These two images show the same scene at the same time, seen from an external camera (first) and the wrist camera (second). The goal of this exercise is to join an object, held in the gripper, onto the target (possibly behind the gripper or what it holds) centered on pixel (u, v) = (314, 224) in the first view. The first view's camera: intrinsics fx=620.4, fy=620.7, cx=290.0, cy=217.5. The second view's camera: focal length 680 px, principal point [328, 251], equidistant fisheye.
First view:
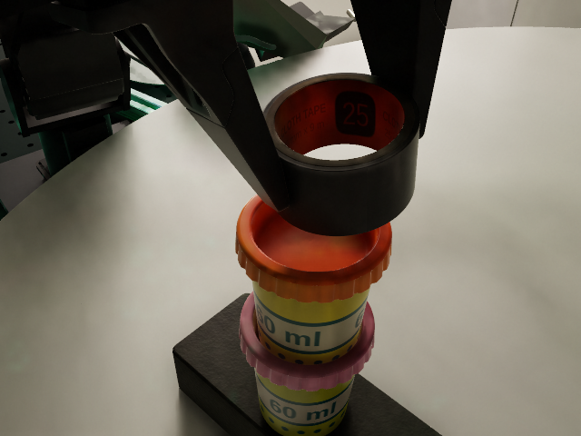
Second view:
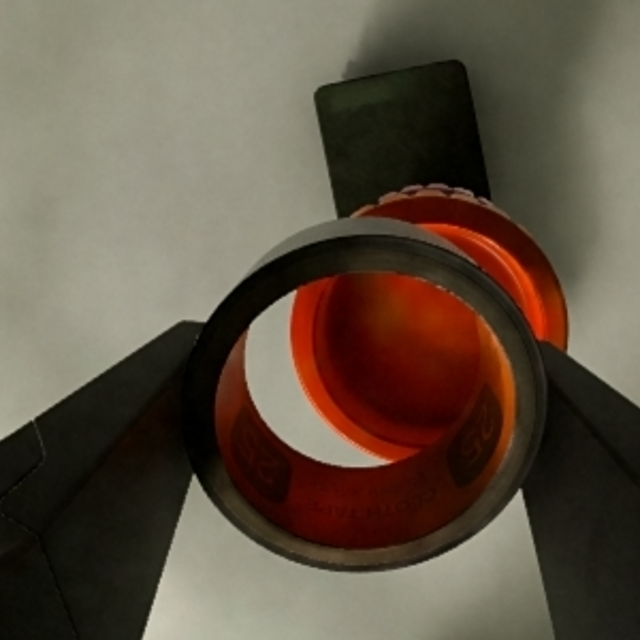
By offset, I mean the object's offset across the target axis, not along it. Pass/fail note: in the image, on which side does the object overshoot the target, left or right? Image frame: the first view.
Right
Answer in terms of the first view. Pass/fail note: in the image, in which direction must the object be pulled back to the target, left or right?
Left
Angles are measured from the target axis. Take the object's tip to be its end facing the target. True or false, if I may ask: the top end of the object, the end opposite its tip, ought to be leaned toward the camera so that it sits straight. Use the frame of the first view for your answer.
False
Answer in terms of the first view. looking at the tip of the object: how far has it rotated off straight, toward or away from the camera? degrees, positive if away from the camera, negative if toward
+5°
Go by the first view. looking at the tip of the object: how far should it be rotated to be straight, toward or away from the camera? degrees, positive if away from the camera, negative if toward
-5°
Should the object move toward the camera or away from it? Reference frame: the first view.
toward
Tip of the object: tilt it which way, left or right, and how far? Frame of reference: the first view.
6° to the left
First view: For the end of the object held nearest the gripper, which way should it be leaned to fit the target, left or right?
right
